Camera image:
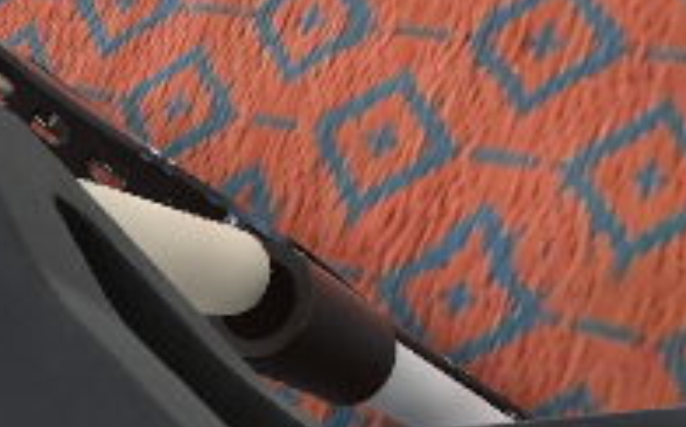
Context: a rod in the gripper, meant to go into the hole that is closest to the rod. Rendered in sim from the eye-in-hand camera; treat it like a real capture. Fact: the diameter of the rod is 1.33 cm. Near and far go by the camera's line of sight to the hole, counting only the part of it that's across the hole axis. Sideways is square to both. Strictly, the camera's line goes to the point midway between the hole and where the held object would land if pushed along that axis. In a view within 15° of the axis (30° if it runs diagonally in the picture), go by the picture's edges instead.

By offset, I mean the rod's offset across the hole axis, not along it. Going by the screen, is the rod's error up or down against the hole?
The error is up on the screen.

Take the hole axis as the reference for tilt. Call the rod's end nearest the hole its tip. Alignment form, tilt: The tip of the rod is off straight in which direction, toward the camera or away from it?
The tip is off straight by 19° away from the camera.

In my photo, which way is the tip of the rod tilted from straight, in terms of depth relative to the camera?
Away from the camera

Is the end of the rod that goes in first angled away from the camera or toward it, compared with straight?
away

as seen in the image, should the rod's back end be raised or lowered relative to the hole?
it should be raised.

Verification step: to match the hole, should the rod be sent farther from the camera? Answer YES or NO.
NO

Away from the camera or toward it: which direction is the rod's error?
Away from the camera.

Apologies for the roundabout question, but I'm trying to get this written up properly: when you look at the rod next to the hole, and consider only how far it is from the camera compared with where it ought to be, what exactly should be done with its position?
Move it closer to the camera
